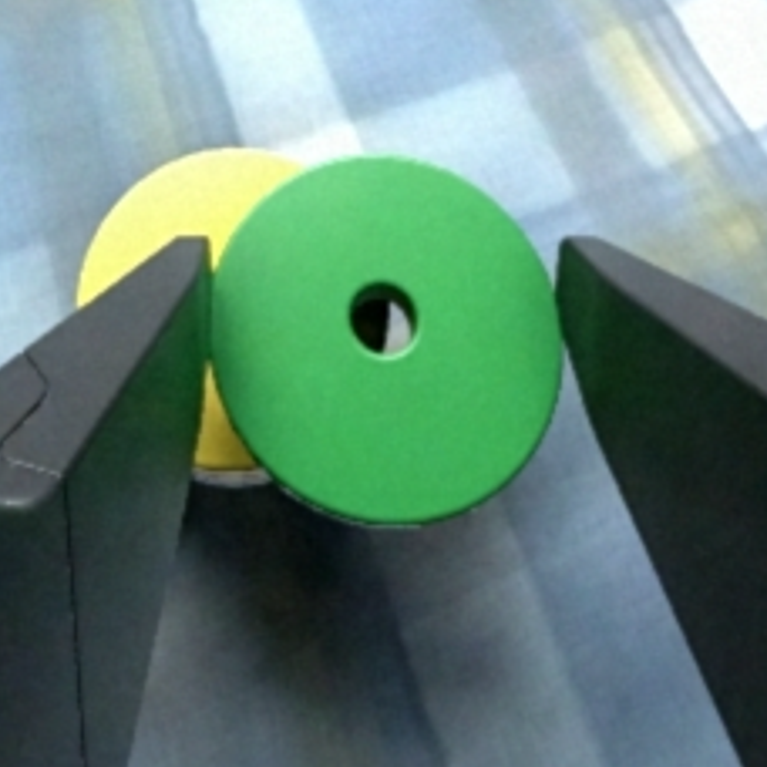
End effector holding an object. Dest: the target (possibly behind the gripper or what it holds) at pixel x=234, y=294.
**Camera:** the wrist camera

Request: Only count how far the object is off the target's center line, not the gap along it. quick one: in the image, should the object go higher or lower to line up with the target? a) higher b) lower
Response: a
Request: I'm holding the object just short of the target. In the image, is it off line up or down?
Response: down
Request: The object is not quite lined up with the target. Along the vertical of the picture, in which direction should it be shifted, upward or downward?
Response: Upward
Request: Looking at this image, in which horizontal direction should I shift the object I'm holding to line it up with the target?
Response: To the left.
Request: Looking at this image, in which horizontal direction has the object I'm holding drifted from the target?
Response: To the right.
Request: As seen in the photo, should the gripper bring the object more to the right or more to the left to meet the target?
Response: It should bring it more to the left.
